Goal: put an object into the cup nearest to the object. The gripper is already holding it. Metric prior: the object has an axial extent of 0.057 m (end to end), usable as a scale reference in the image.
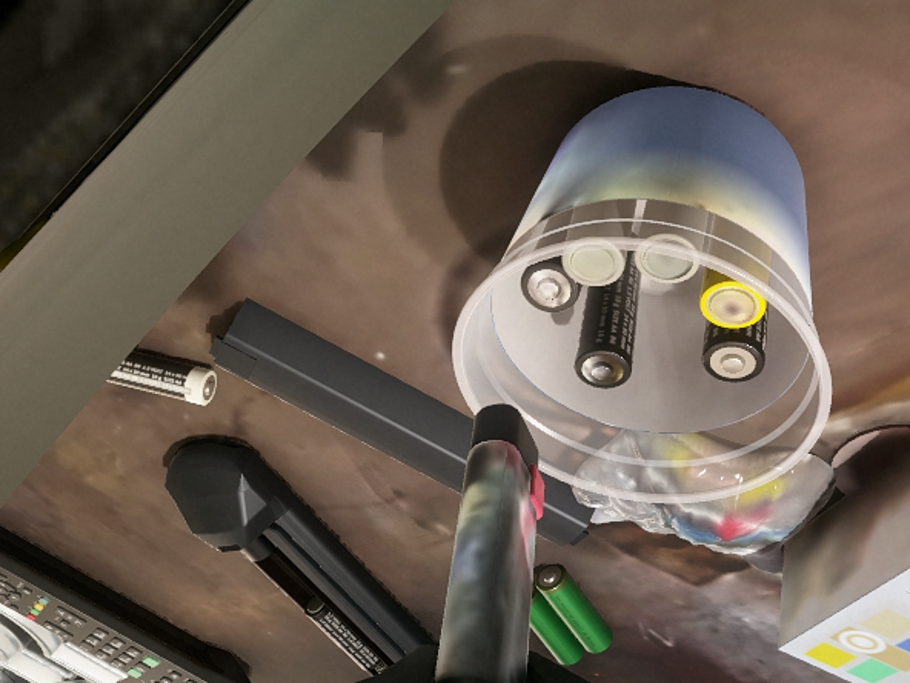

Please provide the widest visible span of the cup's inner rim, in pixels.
361 px
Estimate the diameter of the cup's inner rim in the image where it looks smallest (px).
241 px
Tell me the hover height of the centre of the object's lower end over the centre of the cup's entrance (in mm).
35.2 mm
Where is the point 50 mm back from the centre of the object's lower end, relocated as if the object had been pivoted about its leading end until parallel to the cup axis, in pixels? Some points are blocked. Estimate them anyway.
(429, 679)
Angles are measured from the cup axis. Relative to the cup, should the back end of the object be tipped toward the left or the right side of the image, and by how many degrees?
Toward the left side, 9 degrees
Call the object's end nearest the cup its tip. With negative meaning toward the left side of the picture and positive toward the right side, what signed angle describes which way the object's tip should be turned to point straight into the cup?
+9°
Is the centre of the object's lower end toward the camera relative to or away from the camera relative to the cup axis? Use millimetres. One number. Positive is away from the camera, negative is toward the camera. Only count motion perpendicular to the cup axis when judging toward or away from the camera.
-17.5
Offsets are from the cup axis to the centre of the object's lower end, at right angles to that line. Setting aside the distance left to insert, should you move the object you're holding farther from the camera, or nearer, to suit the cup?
Farther
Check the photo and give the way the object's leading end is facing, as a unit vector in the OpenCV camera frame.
[0.14, -0.63, 0.76]
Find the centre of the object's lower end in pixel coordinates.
(507, 434)
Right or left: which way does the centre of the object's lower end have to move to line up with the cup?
Right
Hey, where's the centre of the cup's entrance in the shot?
(630, 388)
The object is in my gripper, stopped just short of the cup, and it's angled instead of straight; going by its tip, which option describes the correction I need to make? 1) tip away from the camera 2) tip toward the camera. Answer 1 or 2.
2
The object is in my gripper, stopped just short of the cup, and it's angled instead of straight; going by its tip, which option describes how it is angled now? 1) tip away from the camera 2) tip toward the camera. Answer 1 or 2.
1
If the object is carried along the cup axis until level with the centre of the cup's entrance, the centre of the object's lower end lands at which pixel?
(547, 308)
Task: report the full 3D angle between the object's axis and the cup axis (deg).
12°
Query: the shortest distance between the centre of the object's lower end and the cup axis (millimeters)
27.6 mm
